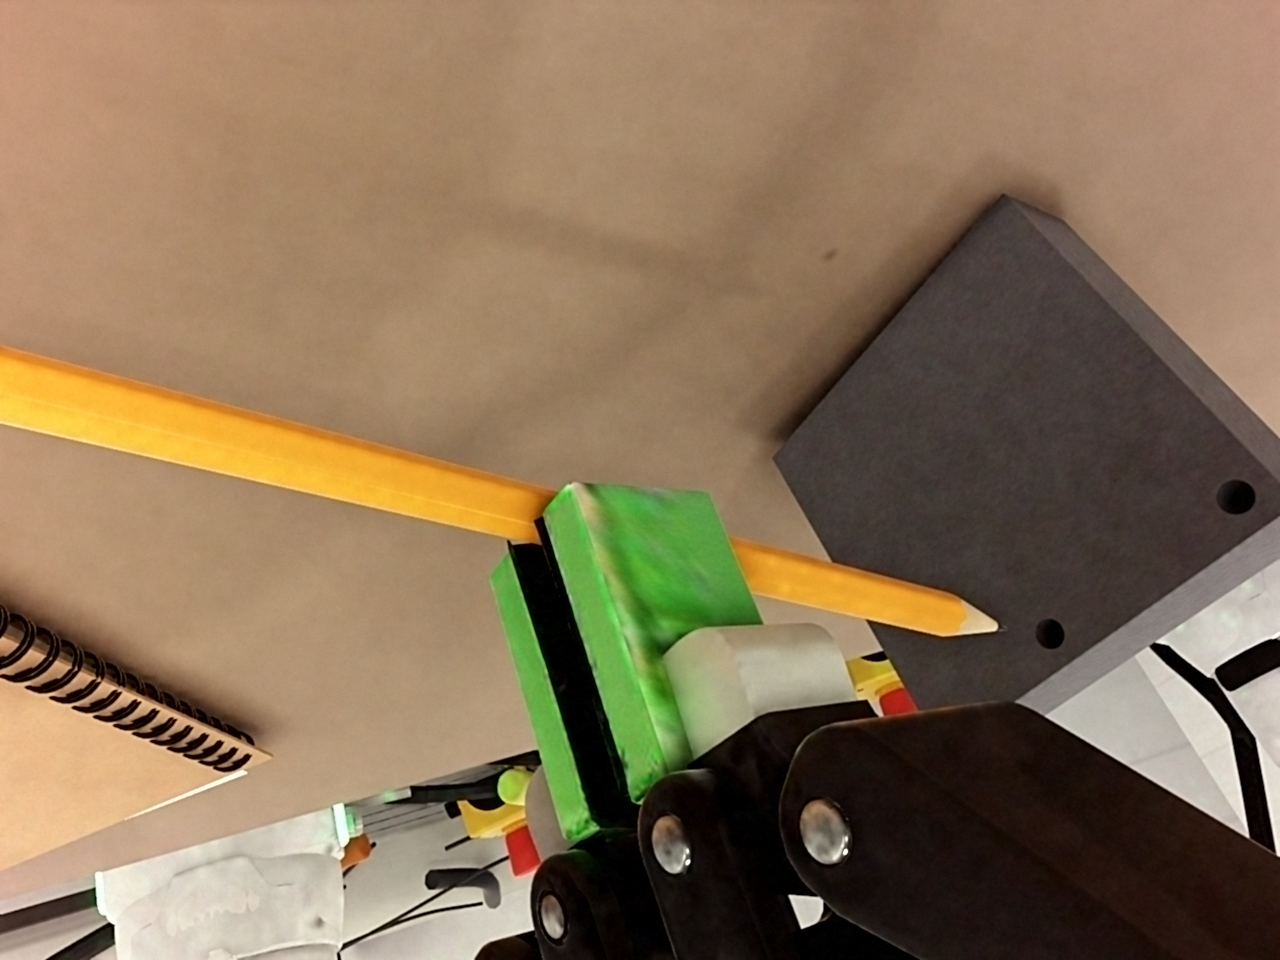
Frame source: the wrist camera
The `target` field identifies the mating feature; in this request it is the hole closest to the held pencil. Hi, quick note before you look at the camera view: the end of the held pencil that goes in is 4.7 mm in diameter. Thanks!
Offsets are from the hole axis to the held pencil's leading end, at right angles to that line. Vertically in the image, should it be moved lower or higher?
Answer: Lower
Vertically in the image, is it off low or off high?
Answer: High
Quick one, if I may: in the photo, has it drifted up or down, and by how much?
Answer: Up, 1.3 mm
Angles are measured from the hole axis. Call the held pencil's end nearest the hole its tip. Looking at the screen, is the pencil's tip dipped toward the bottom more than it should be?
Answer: Yes
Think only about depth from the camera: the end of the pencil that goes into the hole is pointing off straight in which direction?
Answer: Toward the camera
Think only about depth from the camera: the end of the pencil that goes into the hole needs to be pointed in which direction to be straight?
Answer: Away from the camera
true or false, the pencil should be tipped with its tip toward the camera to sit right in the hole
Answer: false
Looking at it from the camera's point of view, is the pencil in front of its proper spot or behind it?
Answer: front
